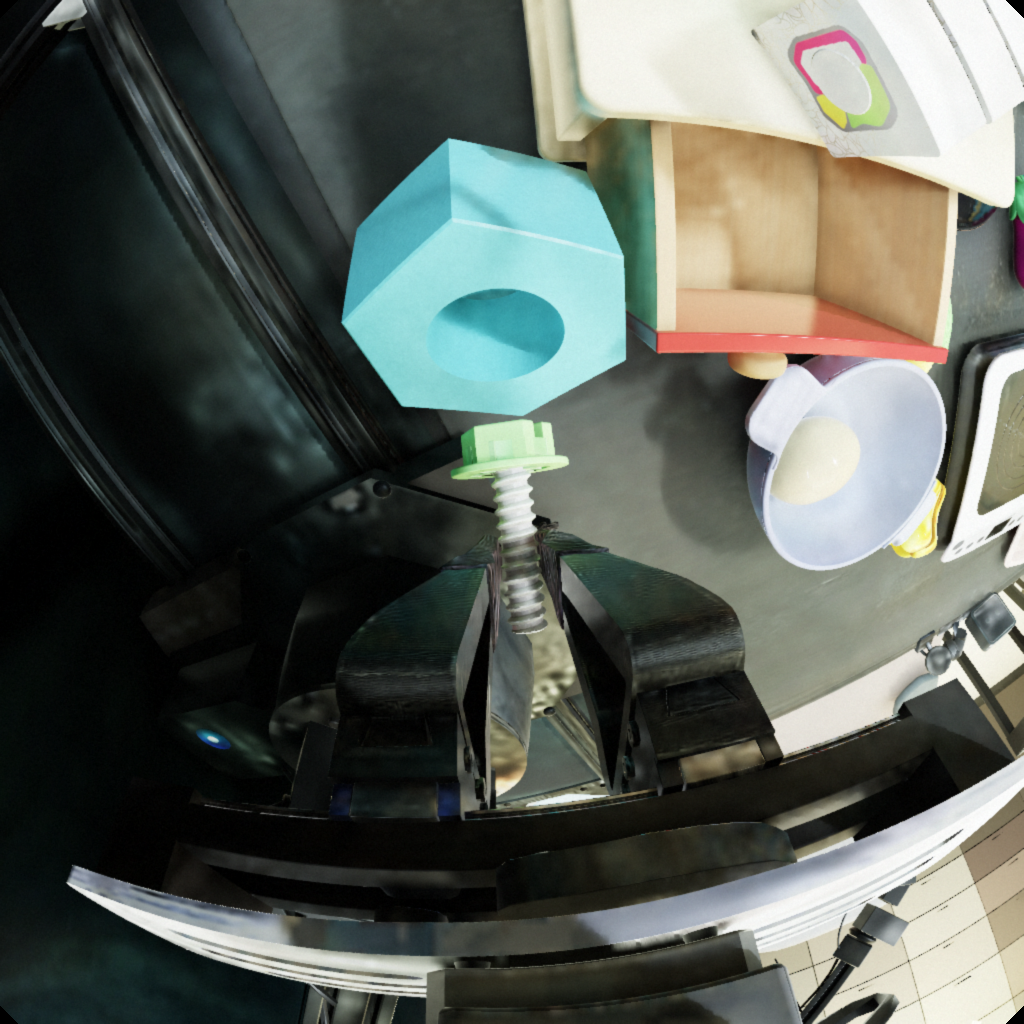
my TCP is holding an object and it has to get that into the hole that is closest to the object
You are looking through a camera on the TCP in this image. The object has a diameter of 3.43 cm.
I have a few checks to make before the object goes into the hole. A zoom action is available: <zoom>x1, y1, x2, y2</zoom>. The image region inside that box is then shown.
<zoom>210, 270, 690, 750</zoom>
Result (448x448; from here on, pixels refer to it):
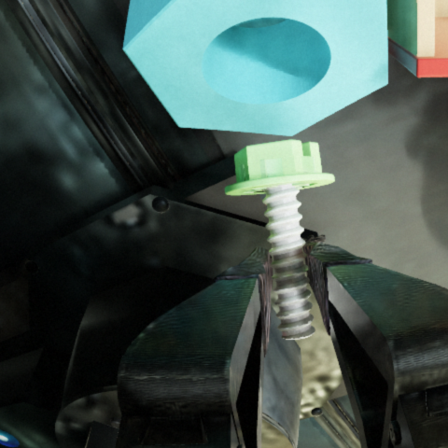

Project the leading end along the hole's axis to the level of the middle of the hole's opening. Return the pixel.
[271, 112]

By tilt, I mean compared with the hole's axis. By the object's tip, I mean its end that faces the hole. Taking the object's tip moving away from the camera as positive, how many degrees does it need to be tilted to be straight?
22.0°

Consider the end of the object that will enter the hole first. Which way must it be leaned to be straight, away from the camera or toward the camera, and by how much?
Away from the camera, 22.0°

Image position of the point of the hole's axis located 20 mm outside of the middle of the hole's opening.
[273, 120]

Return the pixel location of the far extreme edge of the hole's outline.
[271, 103]

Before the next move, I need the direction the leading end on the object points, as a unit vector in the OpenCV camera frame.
[-0.12, -0.99, 0.00]

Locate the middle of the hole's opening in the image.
[266, 65]

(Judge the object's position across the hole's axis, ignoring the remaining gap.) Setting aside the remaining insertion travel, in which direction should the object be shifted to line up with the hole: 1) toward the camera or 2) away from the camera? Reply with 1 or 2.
1

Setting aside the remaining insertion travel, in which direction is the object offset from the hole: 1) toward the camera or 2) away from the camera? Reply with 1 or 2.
2

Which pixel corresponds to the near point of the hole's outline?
[261, 17]

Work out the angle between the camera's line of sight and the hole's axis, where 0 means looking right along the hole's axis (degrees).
48.0 degrees

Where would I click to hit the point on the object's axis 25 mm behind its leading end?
[284, 227]

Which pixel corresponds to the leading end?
[275, 147]
